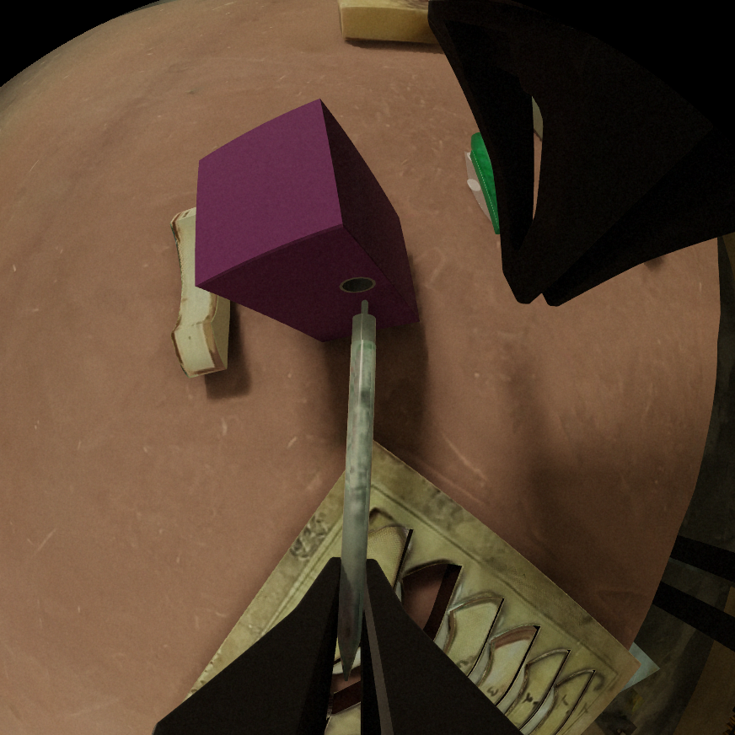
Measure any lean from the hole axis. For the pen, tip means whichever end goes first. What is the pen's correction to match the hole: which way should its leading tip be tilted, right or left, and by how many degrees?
Left, 8 degrees
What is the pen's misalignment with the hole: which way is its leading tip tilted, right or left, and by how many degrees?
Right, 8 degrees
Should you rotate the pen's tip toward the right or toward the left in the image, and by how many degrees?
Toward the left, 8°
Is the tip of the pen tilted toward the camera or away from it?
away
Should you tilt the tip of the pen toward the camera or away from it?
toward
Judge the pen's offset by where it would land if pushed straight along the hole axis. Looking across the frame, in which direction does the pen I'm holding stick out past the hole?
To the right.
